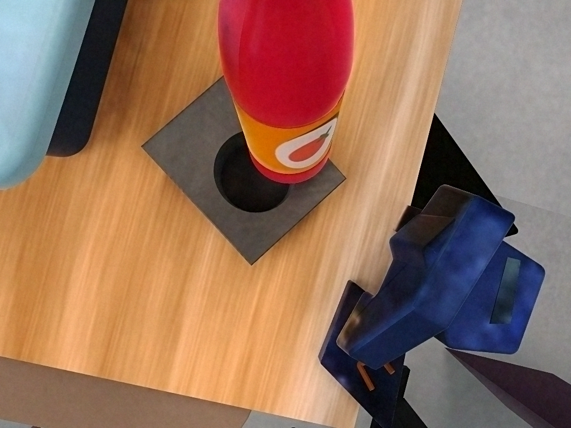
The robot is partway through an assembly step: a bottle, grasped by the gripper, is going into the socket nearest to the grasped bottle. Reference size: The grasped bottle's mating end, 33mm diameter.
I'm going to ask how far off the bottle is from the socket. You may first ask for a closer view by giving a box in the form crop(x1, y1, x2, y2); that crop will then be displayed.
crop(110, 0, 420, 310)
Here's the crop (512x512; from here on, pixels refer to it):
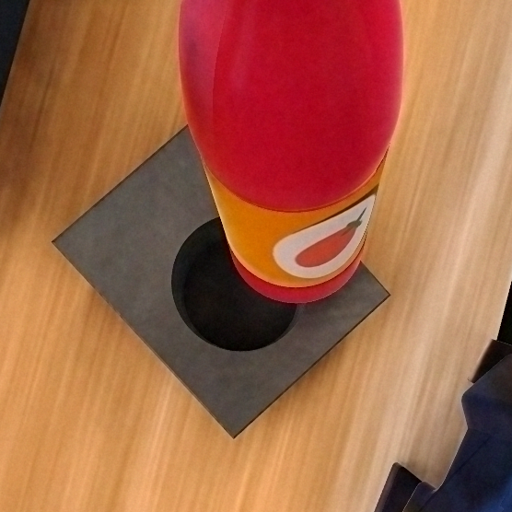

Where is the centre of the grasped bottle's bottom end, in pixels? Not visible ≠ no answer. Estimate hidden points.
(296,242)

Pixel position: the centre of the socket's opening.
(241,282)

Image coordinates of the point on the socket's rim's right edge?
(309,283)

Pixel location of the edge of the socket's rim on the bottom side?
(241,351)

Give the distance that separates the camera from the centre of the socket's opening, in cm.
14.7 cm

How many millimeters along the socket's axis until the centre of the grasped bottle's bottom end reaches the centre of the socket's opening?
Can't tell exactly when looking along the axis: roughly 1 to 17 mm. A side view would help.

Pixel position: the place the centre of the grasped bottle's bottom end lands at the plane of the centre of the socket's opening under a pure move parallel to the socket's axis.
(292,250)

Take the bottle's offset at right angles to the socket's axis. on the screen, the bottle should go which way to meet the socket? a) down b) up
a

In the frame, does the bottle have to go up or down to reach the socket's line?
It has to go down in the frame.

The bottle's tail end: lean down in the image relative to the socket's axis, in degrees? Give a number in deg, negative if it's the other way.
-13

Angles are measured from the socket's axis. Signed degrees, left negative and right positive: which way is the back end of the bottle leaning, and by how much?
-6°

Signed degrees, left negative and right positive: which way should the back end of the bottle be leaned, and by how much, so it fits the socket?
+6°
